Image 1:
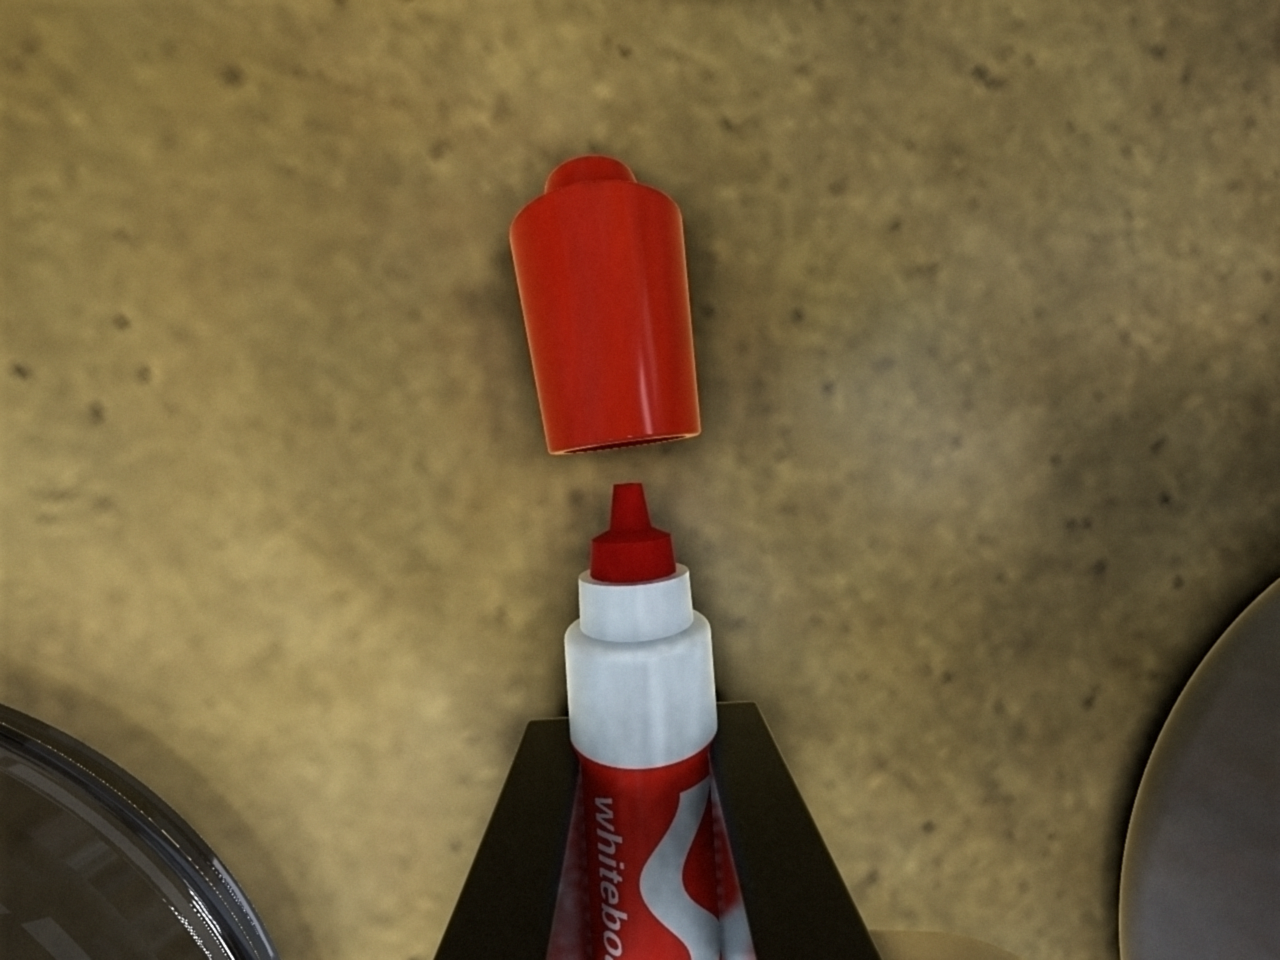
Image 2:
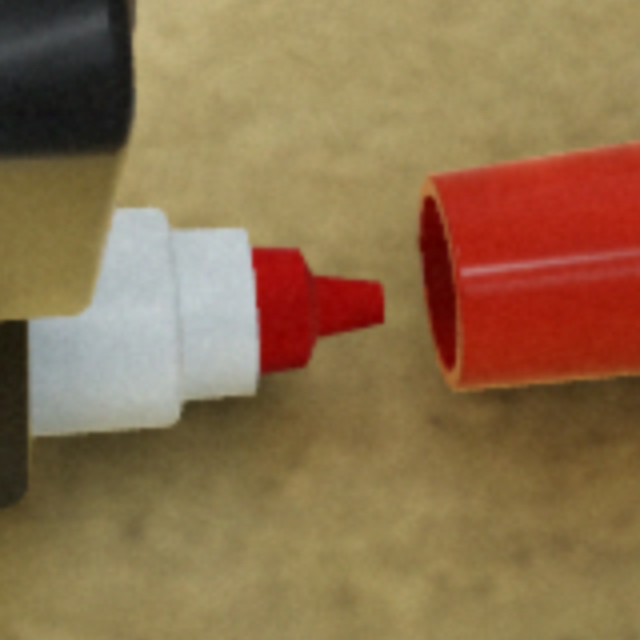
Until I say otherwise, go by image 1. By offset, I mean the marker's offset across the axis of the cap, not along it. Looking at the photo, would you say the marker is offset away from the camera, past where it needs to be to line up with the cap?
Yes
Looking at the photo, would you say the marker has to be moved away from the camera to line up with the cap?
No
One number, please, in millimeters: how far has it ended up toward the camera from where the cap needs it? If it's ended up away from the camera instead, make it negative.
-1.7 mm
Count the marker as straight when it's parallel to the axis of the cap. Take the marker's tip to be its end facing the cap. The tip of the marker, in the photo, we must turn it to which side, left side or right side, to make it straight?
left
